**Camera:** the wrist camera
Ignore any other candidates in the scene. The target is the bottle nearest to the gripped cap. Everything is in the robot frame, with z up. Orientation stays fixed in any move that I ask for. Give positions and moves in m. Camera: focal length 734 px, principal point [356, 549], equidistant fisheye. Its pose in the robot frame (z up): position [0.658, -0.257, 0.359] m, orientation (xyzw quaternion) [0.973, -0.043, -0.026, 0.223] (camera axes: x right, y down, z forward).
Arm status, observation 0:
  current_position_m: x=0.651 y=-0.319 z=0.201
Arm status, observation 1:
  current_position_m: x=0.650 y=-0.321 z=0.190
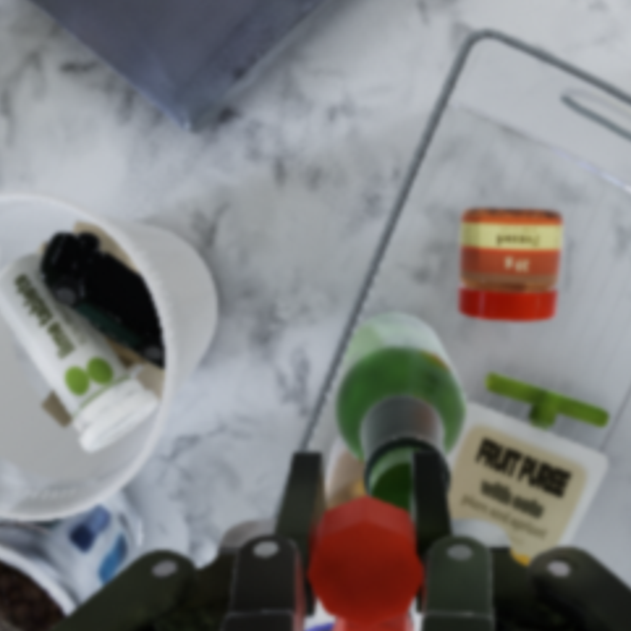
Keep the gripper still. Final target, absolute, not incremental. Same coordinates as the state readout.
x=0.650 y=-0.321 z=0.190

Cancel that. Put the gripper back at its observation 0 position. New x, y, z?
x=0.651 y=-0.319 z=0.201

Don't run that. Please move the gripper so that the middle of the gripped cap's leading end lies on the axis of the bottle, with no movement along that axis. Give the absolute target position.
x=0.660 y=-0.323 z=0.190
